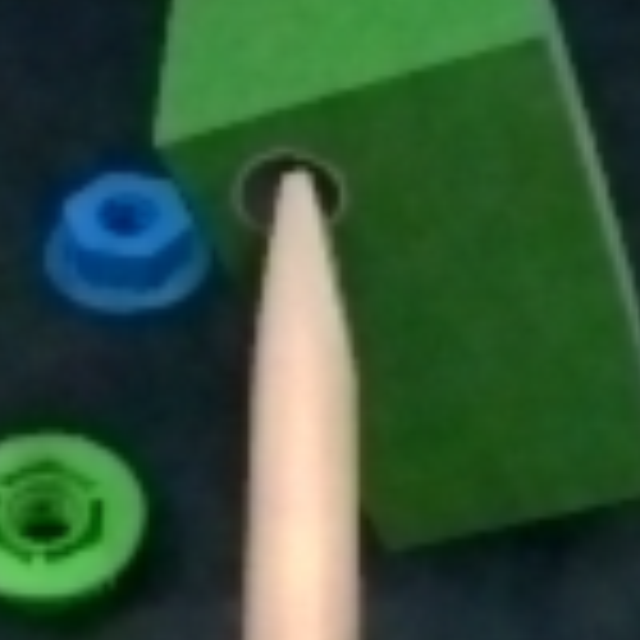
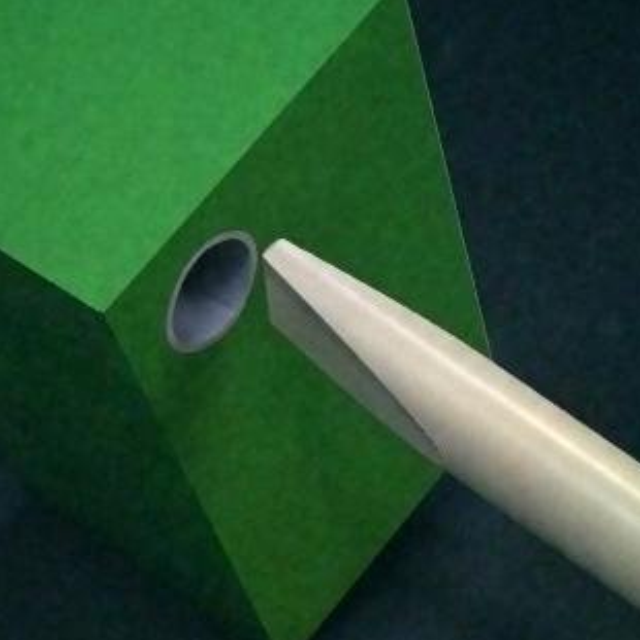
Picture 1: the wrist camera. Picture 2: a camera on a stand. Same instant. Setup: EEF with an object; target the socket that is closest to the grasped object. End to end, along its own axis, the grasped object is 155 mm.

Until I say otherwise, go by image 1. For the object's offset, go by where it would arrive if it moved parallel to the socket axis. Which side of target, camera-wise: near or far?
Near.
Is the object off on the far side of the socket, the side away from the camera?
No
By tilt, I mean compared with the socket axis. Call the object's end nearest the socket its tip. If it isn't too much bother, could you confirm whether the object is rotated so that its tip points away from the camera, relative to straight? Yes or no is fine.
No
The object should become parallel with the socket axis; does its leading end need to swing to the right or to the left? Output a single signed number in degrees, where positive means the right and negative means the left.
-1
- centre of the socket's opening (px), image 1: (289, 196)
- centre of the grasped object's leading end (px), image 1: (307, 203)
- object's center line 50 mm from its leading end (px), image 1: (302, 539)
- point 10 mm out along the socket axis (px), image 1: (289, 246)
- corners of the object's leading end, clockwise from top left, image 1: (282, 171), (308, 166), (331, 234), (306, 238)
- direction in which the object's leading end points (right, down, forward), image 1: [0.01, -0.83, 0.55]
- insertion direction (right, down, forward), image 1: [-0.01, -0.78, 0.63]
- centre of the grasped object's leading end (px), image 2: (272, 278)
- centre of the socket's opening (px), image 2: (212, 292)
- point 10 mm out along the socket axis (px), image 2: (279, 333)
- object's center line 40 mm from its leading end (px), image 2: (561, 480)
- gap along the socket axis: 7 mm
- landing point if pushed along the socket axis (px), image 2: (226, 251)
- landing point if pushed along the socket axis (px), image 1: (307, 170)
